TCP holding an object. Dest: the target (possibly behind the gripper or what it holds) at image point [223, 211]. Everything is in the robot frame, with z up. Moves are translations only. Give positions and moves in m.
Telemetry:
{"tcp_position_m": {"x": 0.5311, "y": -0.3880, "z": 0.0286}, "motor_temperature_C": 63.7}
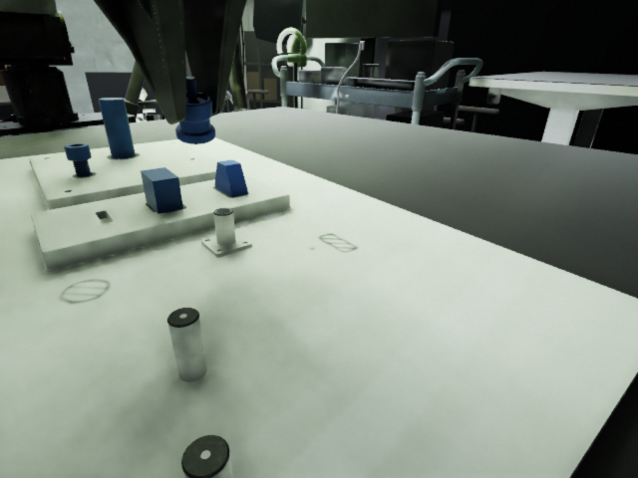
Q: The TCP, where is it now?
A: {"x": 0.5311, "y": -0.3880, "z": 0.0286}
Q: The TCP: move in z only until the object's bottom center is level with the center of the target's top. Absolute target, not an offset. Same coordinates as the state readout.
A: {"x": 0.5311, "y": -0.3880, "z": -0.0040}
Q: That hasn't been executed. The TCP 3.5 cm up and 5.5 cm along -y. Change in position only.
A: {"x": 0.0000, "y": -0.0550, "z": 0.0350}
